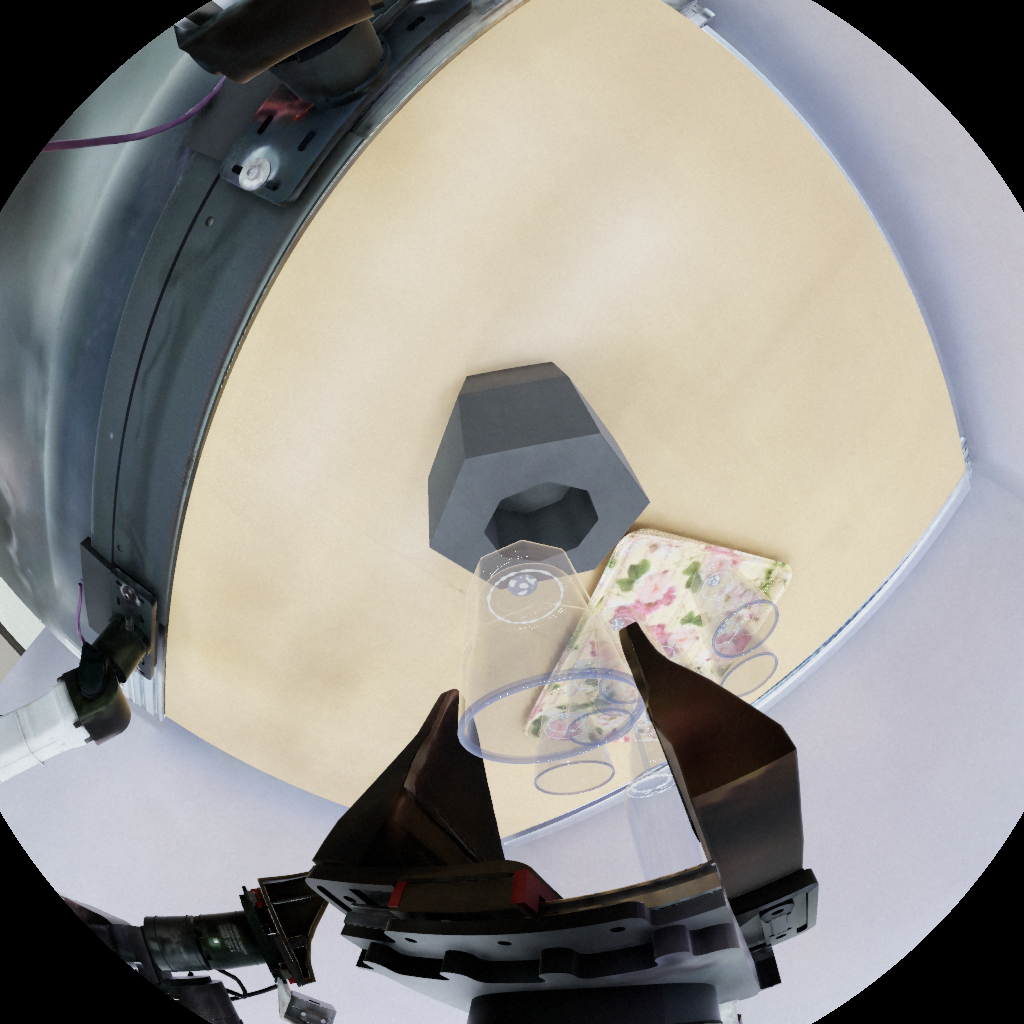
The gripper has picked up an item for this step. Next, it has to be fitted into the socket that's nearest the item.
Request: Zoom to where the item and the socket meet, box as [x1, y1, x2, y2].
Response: [320, 430, 680, 790]
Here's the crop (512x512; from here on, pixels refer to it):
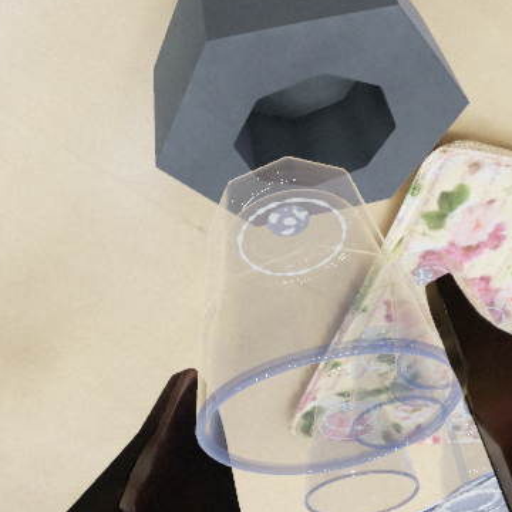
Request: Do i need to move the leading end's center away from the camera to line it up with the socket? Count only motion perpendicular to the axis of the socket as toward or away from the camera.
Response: Yes
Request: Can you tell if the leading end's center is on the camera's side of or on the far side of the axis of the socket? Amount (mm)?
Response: Camera's side, 3.2 mm
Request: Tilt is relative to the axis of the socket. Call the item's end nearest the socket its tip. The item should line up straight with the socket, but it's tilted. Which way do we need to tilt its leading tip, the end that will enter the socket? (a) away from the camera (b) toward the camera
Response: b
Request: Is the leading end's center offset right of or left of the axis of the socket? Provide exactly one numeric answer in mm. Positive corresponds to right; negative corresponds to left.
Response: -15.8
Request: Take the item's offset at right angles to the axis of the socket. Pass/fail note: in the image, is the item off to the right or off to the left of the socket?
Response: Off to the left
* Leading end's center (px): x=287, y=215
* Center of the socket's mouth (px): x=316, y=136
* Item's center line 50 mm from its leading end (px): x=317, y=348
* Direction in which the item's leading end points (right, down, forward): [-0.13, -0.55, 0.82]
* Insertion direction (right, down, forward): [-0.16, -0.71, 0.69]
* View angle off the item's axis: 44 deg
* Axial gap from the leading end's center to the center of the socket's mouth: 31.7 mm
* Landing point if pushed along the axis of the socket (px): x=271, y=141
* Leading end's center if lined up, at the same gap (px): x=337, y=209
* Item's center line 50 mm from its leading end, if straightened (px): x=319, y=365
